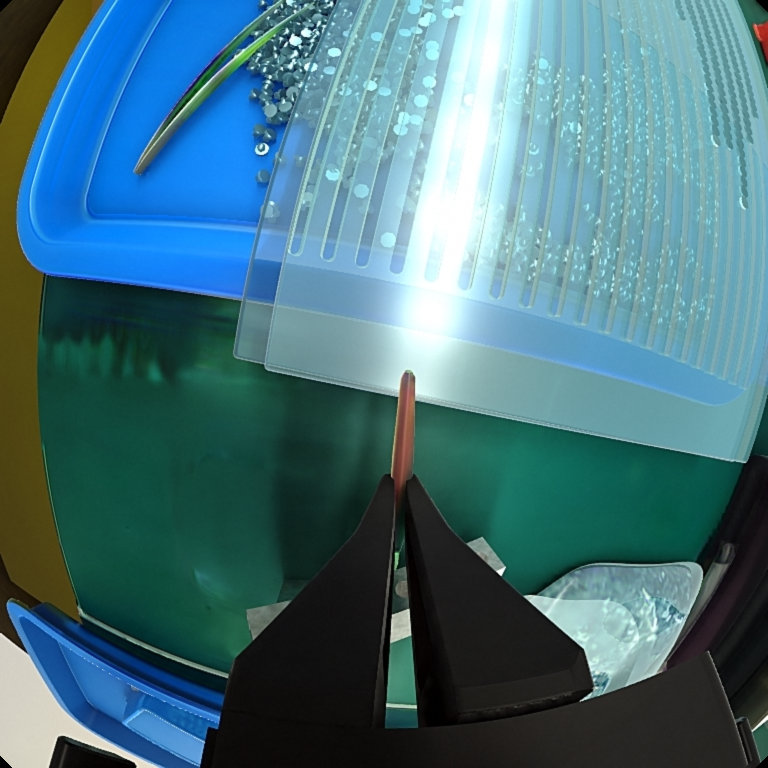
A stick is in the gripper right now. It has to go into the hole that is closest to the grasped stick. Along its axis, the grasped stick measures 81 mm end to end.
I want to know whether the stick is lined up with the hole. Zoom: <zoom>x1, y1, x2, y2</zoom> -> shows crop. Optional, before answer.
<zoom>330, 510, 430, 610</zoom>
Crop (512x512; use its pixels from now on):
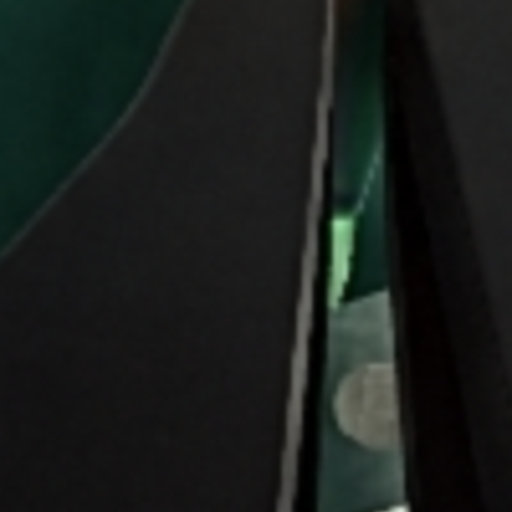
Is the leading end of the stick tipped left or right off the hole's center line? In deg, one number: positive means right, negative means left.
0
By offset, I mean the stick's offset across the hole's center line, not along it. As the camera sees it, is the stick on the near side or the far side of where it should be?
the far side
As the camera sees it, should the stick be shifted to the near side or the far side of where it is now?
the near side
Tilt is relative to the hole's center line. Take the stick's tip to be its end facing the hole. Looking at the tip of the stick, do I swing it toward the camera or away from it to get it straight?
Away
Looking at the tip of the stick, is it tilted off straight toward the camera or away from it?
Toward
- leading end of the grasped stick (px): [331, 304]
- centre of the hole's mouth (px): [385, 405]
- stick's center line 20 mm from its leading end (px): [345, 139]
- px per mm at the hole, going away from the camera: 11.3
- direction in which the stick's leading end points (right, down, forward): [-0.02, 0.89, 0.46]
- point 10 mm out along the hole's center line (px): [395, 339]
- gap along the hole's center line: 6.5 mm
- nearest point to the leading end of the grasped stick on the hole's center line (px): [391, 363]
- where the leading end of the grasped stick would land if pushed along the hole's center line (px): [327, 347]
